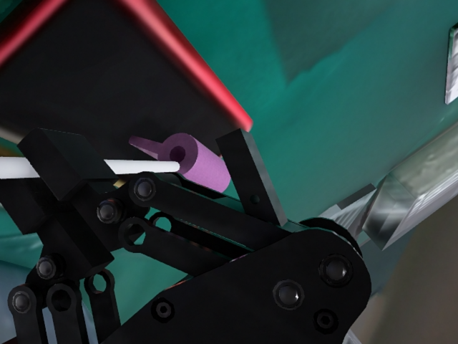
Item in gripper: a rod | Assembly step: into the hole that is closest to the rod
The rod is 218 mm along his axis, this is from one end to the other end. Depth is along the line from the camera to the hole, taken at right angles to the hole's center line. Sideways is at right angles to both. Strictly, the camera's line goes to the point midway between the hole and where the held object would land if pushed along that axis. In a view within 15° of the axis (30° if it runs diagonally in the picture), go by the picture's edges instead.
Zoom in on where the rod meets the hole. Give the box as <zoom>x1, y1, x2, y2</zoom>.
<zoom>120, 120, 220, 220</zoom>
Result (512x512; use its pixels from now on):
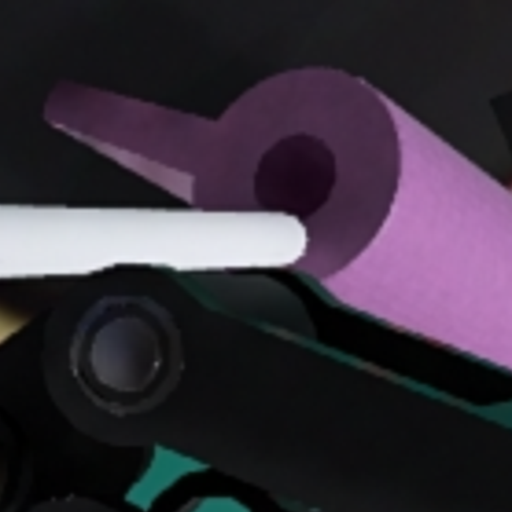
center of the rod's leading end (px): (284, 239)
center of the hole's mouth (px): (294, 177)
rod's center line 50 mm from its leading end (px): (55, 241)
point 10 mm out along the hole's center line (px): (241, 143)
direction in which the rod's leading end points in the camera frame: [0.20, -0.01, 0.98]
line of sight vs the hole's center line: 34.0°
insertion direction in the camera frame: [0.37, 0.27, 0.89]
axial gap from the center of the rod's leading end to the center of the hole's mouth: 1.6 mm
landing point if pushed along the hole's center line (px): (292, 244)
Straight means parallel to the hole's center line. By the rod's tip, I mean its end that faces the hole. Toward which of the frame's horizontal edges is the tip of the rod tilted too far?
Toward the top edge
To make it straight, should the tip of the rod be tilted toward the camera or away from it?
The tip should be tilted 17.6° toward the camera.
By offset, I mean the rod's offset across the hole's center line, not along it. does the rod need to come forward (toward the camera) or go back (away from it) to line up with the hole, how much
back, 3.7 mm
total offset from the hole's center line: 6.5 mm
